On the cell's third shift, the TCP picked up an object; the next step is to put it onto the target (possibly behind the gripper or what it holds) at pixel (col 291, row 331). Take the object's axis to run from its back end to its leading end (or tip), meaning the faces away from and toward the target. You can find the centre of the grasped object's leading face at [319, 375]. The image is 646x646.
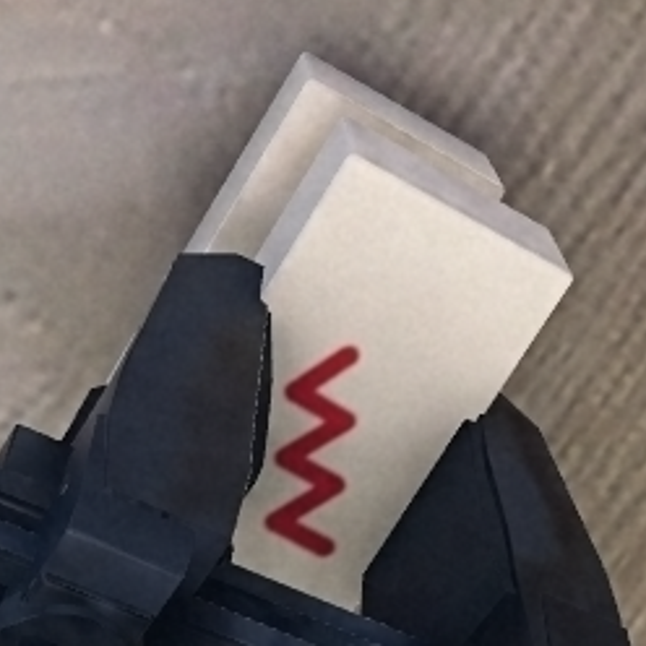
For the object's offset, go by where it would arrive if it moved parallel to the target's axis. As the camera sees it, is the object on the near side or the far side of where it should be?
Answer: the far side
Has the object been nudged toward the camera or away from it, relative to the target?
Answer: Away from it
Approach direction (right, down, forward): [-0.19, -0.29, 0.94]
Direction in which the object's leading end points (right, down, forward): [-0.17, -0.30, 0.94]
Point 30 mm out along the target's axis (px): [304, 441]
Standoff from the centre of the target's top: 12.7 mm
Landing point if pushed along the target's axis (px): [313, 333]
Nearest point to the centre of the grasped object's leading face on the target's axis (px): [296, 373]
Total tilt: 1°
